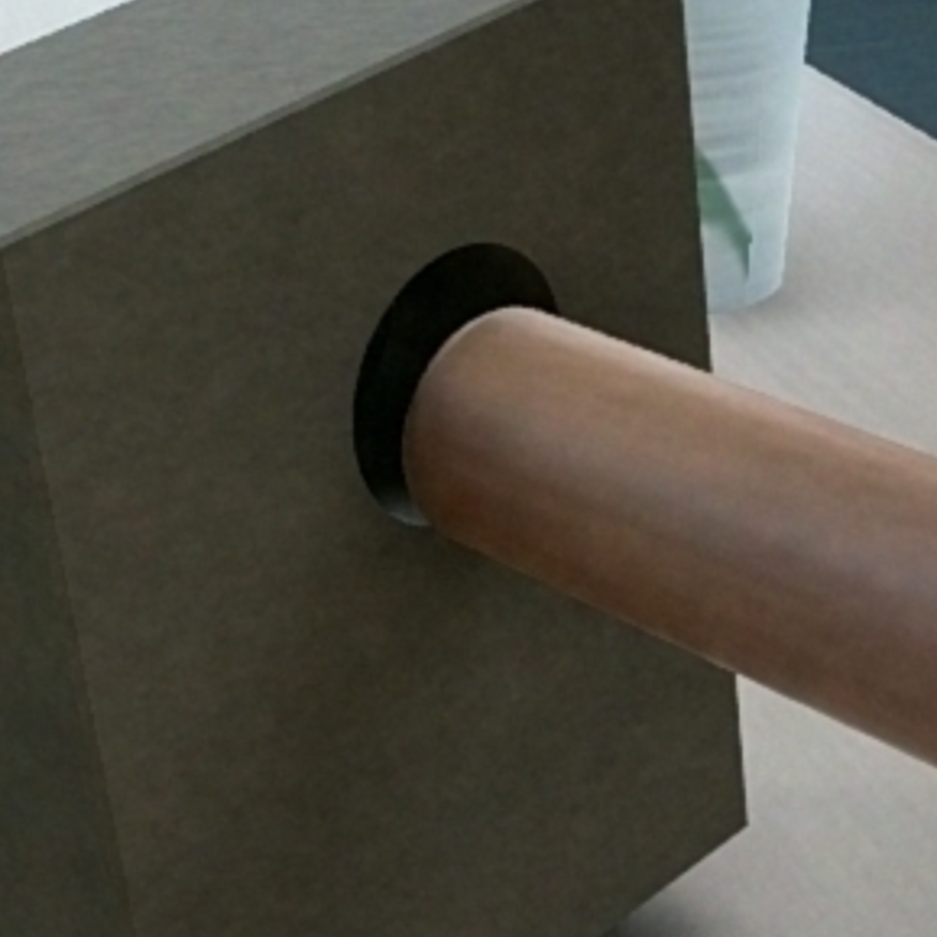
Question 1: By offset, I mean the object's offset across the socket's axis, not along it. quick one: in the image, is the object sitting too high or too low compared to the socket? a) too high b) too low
b

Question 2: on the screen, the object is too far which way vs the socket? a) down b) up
a

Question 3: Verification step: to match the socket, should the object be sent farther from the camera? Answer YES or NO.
NO

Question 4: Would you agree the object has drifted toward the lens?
No

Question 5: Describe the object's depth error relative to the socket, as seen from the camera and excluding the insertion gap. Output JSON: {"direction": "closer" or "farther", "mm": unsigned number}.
{"direction": "farther", "mm": 2.7}
